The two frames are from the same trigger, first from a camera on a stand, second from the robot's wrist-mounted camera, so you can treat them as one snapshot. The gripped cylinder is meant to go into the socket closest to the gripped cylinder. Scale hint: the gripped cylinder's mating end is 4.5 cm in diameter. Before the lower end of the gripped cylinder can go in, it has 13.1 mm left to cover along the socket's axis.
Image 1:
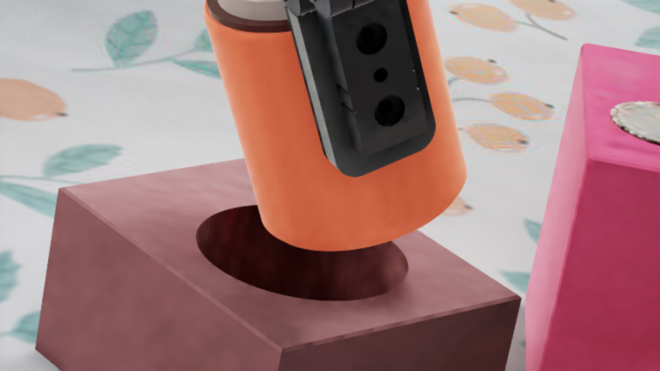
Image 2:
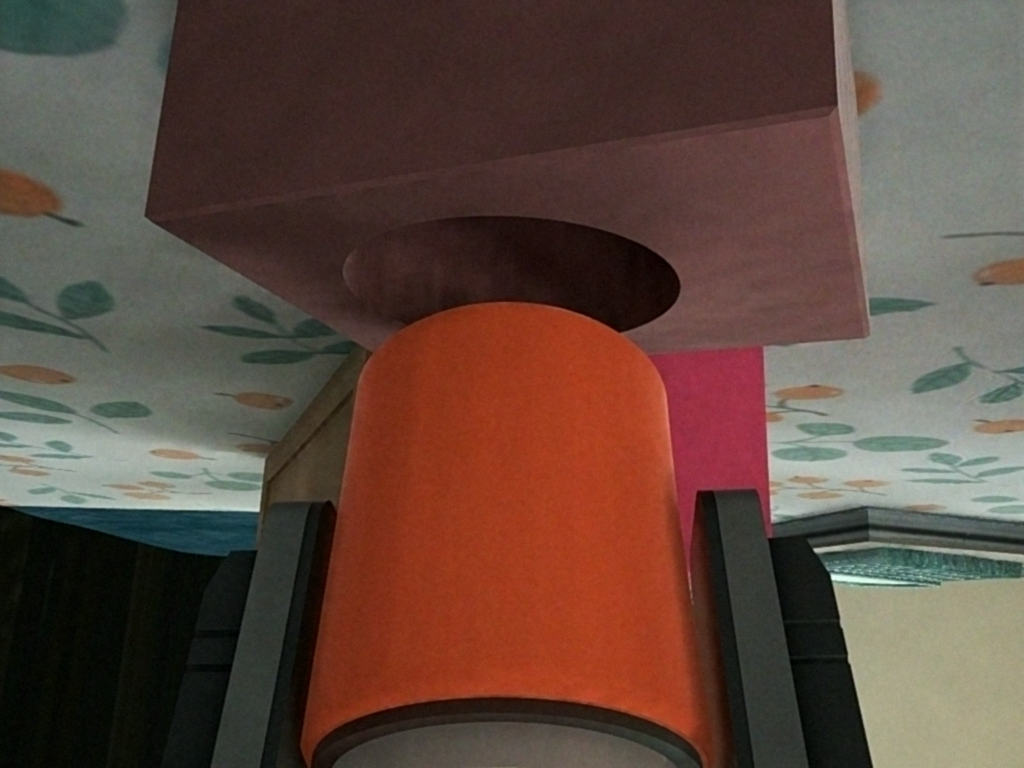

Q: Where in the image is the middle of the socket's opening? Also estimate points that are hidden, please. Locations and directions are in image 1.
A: (302, 250)
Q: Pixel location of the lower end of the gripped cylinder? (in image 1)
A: (364, 195)
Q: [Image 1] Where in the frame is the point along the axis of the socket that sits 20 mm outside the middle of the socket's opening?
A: (319, 165)
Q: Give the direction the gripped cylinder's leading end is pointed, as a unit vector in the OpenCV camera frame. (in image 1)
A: [0.22, 0.85, 0.49]
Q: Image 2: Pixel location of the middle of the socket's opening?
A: (512, 290)
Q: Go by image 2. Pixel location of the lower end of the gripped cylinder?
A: (512, 405)
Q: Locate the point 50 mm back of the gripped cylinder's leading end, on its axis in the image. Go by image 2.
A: (503, 764)
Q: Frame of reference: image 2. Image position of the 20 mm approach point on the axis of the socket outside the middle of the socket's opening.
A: (506, 435)
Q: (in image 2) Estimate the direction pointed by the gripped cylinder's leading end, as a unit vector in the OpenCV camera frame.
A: [0.02, -0.78, 0.63]
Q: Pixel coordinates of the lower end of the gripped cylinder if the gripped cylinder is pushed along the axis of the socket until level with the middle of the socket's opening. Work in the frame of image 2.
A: (516, 319)
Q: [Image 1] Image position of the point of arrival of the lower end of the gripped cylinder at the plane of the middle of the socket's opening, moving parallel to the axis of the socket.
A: (353, 250)
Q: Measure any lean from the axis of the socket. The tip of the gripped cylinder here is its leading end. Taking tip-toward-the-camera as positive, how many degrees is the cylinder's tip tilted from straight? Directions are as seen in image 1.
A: -8 degrees
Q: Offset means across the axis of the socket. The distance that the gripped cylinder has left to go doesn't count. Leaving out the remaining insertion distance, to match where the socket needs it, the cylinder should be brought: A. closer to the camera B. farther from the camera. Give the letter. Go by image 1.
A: A
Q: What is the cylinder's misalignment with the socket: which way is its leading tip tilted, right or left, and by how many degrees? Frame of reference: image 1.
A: Right, 22 degrees
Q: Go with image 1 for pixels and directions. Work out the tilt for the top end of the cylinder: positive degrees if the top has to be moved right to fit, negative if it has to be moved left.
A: +22°
